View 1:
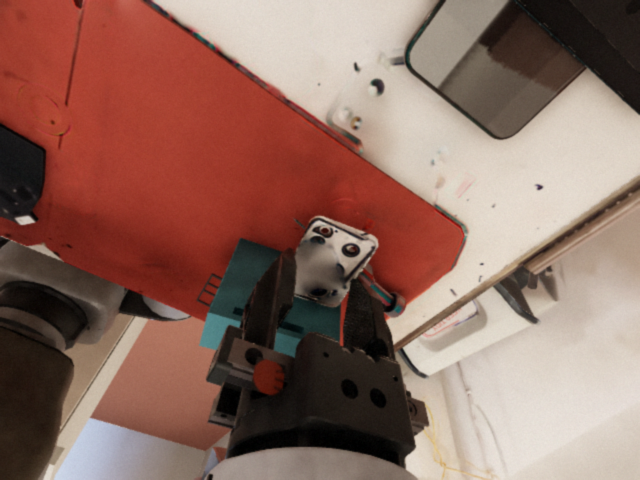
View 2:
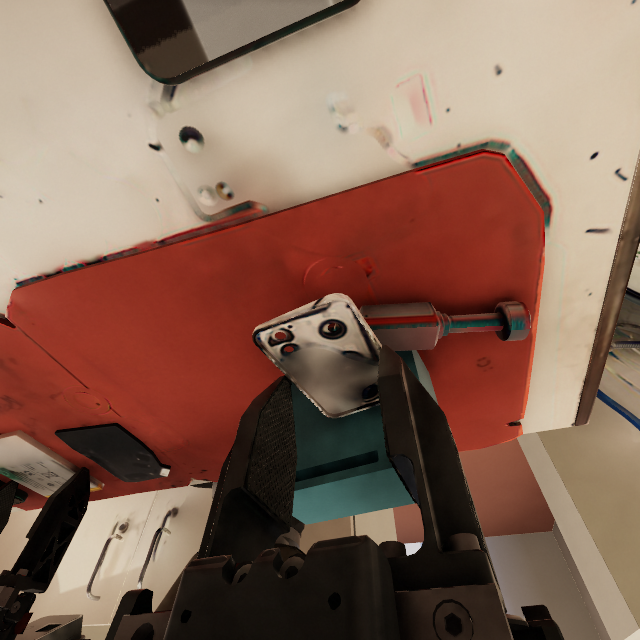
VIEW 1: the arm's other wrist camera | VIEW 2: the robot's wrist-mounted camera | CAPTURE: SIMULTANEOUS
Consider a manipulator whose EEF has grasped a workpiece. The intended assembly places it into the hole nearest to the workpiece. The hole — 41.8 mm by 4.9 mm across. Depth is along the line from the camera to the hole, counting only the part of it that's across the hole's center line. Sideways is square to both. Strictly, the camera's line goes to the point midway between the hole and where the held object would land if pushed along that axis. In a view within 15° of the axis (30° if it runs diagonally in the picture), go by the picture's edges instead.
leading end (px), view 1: [307, 298]
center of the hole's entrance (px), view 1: [269, 320]
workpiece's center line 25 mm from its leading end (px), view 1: [322, 273]
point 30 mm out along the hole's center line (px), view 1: [284, 287]
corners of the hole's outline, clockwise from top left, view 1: [234, 306], [304, 327], [303, 334], [232, 313]
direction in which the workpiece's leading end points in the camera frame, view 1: [-0.37, 0.70, 0.62]
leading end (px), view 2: [369, 406]
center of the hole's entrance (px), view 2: [332, 467]
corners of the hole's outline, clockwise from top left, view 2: [290, 472], [377, 449], [378, 461], [289, 483]
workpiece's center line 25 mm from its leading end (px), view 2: [343, 374]
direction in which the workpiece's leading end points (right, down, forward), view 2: [0.49, 0.66, 0.57]
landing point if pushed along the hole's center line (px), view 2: [370, 408]
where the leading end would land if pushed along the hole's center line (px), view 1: [306, 300]

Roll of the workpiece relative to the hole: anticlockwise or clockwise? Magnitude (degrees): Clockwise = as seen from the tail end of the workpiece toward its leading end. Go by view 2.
anticlockwise, 1 degree

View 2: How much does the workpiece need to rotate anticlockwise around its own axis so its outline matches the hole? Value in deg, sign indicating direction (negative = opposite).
-1

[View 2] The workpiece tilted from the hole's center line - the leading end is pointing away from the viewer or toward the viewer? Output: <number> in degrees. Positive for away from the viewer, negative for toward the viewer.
2

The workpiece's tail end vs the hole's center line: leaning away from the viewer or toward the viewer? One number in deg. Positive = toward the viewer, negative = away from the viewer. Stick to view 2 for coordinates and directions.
2

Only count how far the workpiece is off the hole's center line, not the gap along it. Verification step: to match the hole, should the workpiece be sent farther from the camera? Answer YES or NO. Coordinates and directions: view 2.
NO

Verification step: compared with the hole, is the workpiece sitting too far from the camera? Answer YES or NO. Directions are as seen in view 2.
YES
